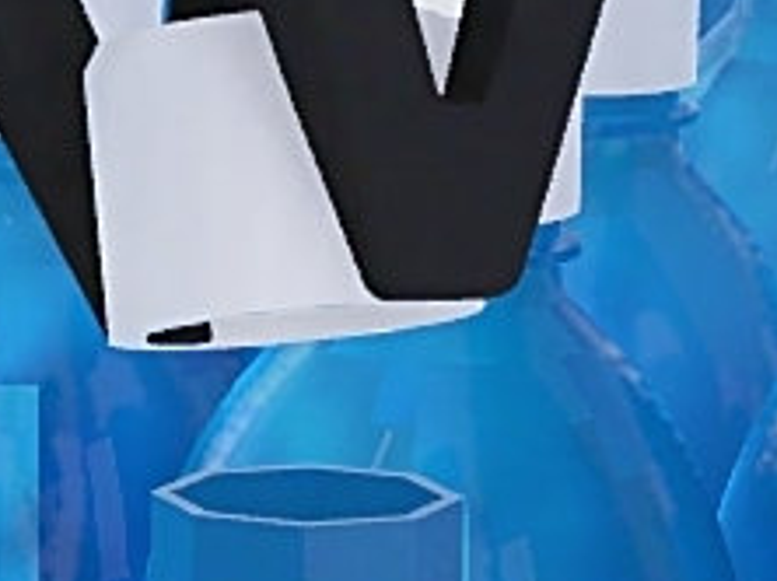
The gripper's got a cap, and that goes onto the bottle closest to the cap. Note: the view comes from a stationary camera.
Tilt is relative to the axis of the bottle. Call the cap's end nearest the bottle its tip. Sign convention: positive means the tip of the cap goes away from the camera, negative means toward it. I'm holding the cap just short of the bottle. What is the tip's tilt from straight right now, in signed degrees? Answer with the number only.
-15.5
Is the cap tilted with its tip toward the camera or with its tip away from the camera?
It's tilted 15.5° with its tip toward the camera.
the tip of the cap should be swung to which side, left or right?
left
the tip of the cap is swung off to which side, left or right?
right
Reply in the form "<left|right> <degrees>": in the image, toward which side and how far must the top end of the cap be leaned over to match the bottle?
right 6.3
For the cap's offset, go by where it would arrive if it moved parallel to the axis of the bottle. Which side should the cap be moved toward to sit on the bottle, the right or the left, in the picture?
right
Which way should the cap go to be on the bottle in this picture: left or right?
right
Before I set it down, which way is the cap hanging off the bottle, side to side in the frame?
Left
